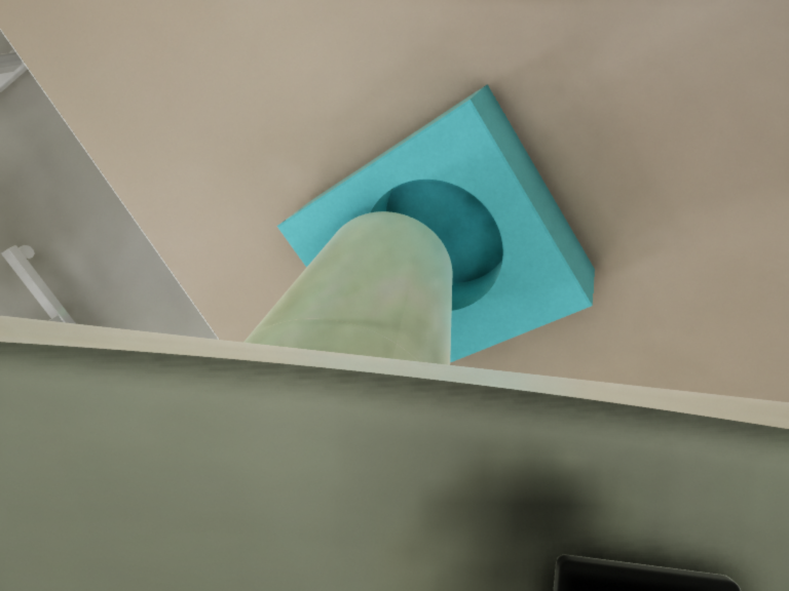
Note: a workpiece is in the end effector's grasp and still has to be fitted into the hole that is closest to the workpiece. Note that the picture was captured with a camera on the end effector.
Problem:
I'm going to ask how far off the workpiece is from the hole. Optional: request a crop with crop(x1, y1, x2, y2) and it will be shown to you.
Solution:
crop(280, 50, 600, 370)
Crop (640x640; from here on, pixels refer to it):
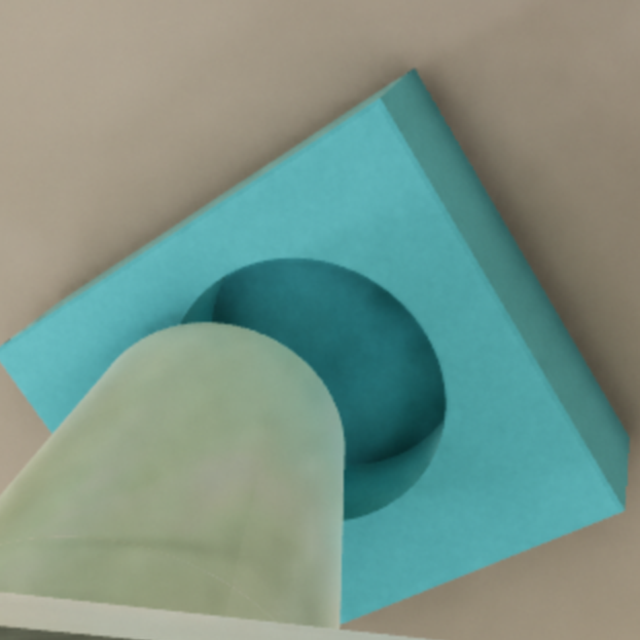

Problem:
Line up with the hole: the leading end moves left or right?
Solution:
right

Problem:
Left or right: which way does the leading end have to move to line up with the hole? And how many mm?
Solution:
right, 18.9 mm

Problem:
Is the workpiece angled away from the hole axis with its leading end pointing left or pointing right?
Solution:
left

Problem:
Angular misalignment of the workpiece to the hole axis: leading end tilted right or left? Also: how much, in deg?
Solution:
left, 8°

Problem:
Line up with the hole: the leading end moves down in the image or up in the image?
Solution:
up

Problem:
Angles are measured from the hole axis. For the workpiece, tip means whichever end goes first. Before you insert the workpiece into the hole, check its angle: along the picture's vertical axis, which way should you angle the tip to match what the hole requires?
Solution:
Down

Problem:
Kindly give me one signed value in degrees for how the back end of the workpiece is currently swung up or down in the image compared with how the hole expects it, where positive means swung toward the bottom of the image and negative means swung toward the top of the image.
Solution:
+2°

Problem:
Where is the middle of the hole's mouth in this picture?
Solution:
[302, 397]

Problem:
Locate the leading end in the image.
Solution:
[217, 438]

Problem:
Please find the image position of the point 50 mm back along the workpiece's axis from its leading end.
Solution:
[176, 544]

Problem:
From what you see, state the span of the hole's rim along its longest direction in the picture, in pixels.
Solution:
286 px

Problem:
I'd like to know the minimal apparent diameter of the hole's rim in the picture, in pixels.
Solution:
254 px

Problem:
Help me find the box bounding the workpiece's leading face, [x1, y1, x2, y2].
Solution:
[94, 320, 343, 545]

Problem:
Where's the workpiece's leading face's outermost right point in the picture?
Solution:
[343, 447]

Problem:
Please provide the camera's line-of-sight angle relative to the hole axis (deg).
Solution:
28°

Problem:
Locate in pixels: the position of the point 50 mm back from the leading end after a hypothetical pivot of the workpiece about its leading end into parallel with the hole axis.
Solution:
[144, 534]

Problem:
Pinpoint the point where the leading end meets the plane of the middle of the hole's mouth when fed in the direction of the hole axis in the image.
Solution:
[231, 420]
